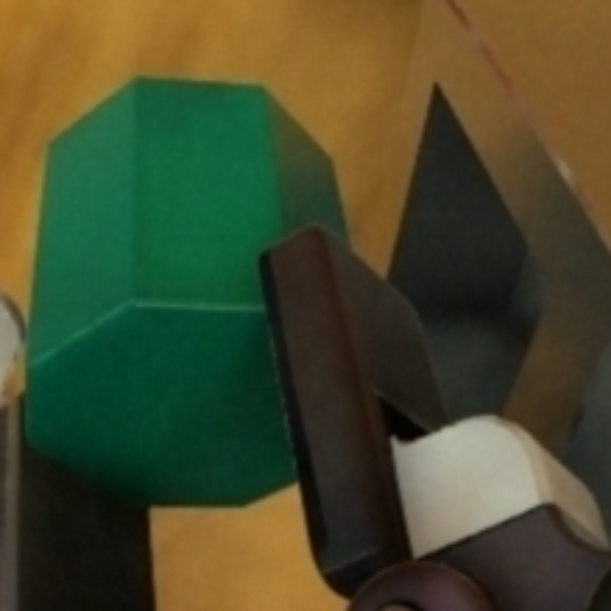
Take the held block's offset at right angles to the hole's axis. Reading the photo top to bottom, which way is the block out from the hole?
Toward the top
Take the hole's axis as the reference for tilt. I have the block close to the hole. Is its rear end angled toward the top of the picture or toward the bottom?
Top
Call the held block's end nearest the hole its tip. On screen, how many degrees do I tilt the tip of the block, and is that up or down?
3°, up
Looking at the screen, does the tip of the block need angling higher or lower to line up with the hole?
Higher
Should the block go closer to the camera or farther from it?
Closer
